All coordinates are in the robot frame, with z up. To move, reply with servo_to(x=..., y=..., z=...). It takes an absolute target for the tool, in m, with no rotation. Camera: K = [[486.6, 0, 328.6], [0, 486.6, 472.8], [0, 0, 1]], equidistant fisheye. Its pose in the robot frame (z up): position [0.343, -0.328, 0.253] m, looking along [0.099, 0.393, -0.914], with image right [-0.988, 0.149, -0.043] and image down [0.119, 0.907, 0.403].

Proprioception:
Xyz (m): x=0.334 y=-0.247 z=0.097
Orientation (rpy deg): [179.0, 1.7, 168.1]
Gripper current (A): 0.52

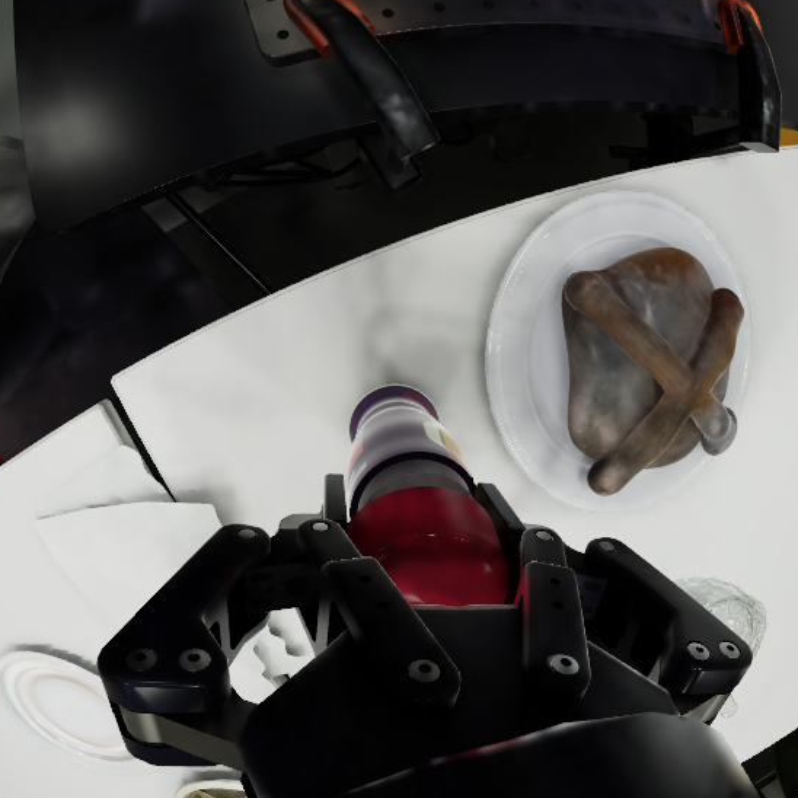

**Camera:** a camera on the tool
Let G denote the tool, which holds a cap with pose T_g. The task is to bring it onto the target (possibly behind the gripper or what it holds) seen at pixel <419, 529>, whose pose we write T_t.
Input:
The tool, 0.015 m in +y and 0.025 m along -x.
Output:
servo_to(x=0.309, y=-0.232, z=0.097)
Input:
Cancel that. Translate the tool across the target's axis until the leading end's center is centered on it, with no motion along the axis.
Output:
servo_to(x=0.332, y=-0.247, z=0.097)
